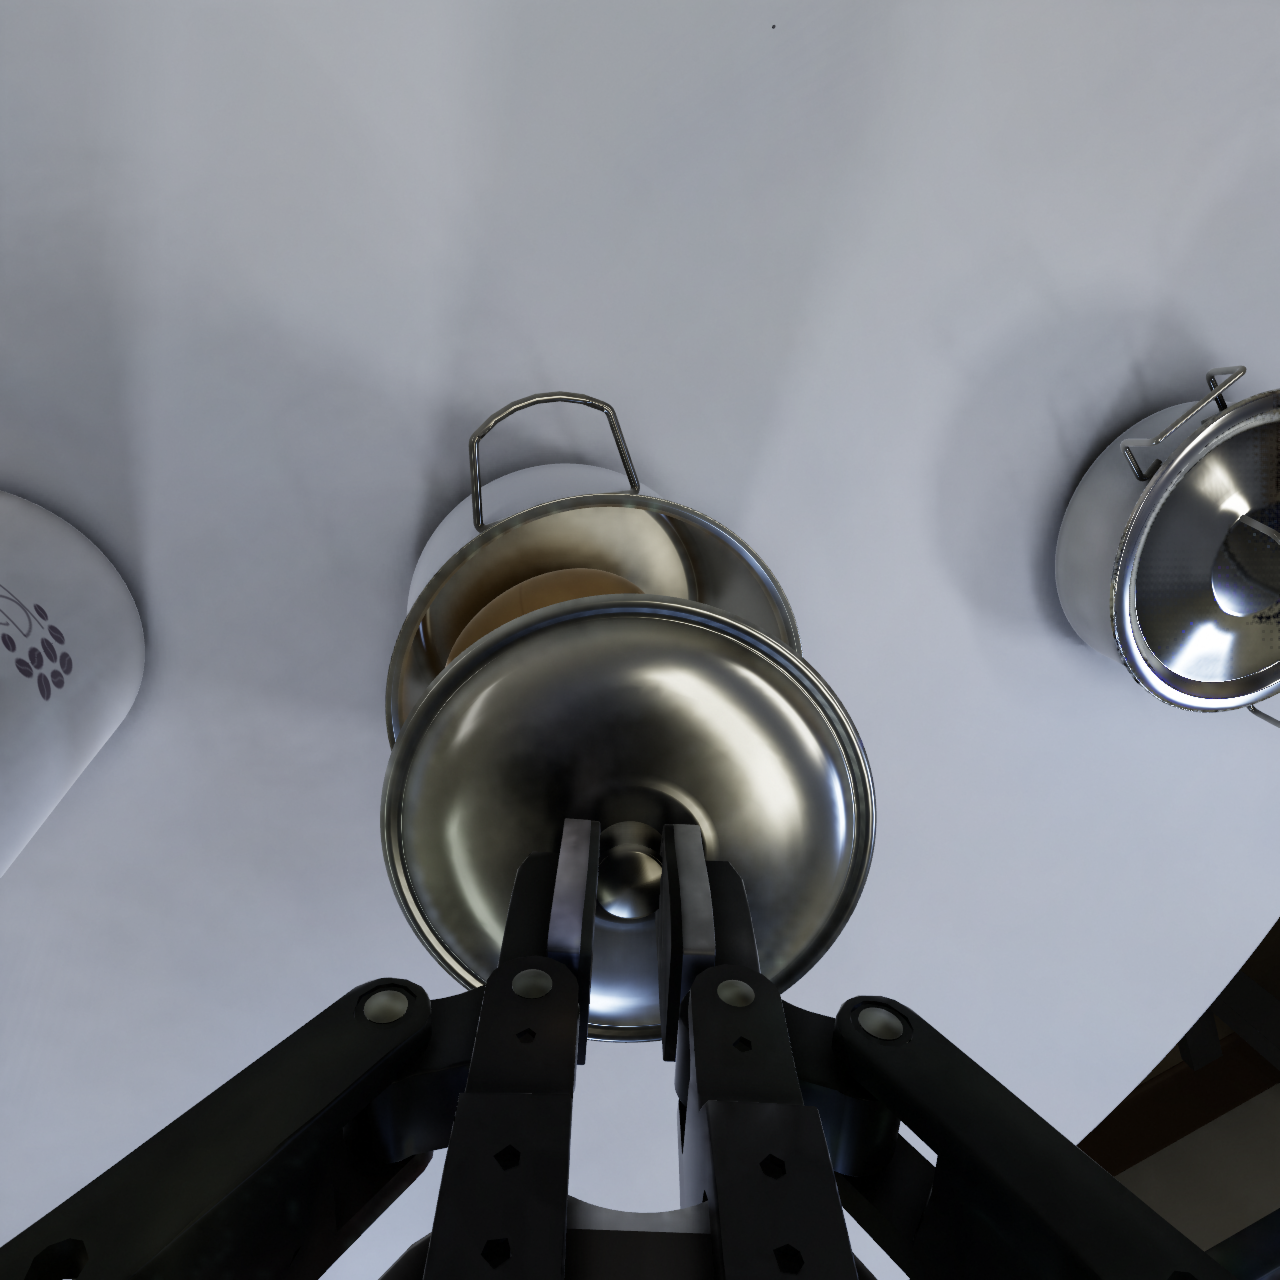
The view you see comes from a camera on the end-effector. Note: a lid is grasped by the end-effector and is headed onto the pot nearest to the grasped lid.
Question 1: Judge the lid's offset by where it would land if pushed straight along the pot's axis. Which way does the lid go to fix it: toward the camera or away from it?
Toward the camera, 12.9 mm.
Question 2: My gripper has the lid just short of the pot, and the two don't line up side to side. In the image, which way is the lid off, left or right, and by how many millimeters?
Left, 5.9 mm
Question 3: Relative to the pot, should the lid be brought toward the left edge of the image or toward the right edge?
It should be brought toward the right edge.
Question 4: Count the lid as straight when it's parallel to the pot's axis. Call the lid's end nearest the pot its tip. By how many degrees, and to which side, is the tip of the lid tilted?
9° to the right
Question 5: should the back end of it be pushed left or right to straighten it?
right
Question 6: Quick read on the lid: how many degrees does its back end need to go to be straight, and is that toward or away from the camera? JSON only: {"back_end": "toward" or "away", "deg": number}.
{"back_end": "away", "deg": 8}
